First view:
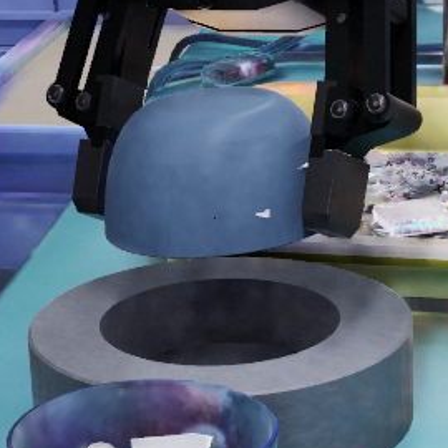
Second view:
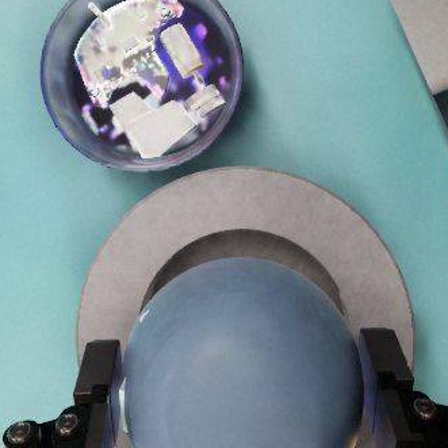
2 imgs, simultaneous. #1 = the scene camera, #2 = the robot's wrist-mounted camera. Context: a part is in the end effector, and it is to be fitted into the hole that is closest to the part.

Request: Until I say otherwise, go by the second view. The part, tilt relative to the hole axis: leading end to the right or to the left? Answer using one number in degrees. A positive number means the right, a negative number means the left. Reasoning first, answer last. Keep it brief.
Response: Leading end at x=240, y=377
30 mm back along its center line: x=245, y=419
If it were straight, that would be at x=235, y=419
The difference has a component of 10.0 px to the right
At about 4.62 px/mm, that's 10.0 / 4.62 = 2.2 mm
Its back end leans asin(2.2 / 30) = 4° that way, so its leading end points to the left
So: -4
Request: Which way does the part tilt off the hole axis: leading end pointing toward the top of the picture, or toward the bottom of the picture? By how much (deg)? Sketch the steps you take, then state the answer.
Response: Leading end at x=240, y=377
30 mm back along its center line: x=245, y=419
If it were straight, that would be at x=235, y=419
The difference has a component of 0.6 px toward the top of the picture
At about 4.74 px/mm, that's 0.6 / 4.74 = 0.1 mm
Its back end leans asin(0.1 / 30) = 0° that way
So: 0°
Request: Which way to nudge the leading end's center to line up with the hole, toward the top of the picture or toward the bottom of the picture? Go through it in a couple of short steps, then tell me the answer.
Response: Leading end at x=240, y=377, hole at x=242, y=336
Gap along the axis ≈ 26.1 mm
Pushed straight in, it lands at x=244, y=350
Its miss has a component of 13.4 px toward the bottom of the picture
Scale that way ≈ 3.42 px/mm
Offset = 13.4 / 3.42 = 3.9 mm
So: up
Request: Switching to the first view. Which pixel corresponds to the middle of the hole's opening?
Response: x=219, y=319
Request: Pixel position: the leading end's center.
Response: x=222, y=221
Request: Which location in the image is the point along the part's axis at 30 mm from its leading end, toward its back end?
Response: x=210, y=110
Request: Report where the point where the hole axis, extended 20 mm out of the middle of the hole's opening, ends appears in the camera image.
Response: x=216, y=248
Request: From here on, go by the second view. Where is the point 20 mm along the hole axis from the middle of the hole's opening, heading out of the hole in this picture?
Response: x=240, y=355
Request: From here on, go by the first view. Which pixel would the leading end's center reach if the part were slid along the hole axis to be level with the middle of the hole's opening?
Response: x=226, y=314
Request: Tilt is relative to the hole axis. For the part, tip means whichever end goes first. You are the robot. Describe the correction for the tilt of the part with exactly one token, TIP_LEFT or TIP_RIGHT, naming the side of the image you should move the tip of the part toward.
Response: TIP_LEFT
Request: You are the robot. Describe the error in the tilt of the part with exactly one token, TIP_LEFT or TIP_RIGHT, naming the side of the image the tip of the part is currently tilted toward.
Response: TIP_RIGHT
